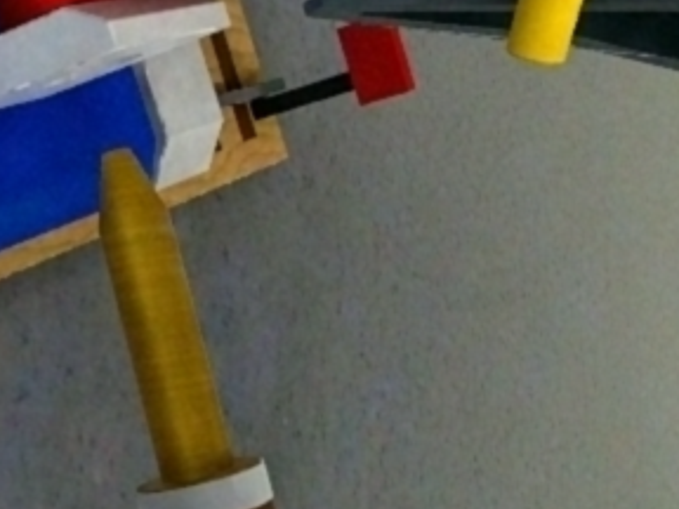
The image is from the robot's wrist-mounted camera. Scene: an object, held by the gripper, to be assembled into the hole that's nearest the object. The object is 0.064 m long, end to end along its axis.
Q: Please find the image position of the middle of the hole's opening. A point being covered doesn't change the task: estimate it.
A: (94, 68)
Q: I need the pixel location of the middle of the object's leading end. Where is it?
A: (115, 152)
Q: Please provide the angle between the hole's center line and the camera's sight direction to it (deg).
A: 86.6
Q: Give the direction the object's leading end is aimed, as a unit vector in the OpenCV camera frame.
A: [-0.25, -0.96, 0.12]
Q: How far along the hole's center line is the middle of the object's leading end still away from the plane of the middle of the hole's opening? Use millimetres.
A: 9 mm
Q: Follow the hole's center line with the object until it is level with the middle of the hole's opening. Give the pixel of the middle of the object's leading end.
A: (90, 68)
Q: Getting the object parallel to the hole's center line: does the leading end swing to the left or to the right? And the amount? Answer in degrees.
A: 2.4 degrees left
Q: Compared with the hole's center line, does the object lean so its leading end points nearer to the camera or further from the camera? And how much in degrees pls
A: 10.6 degrees further
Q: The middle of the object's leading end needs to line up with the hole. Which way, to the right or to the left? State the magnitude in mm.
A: 0 mm
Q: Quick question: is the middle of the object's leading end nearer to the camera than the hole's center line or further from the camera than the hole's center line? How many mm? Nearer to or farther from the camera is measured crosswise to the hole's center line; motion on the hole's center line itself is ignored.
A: Unclear from this view: probably between 8 mm nearer and 11 mm further. A closer look or another angle would help.
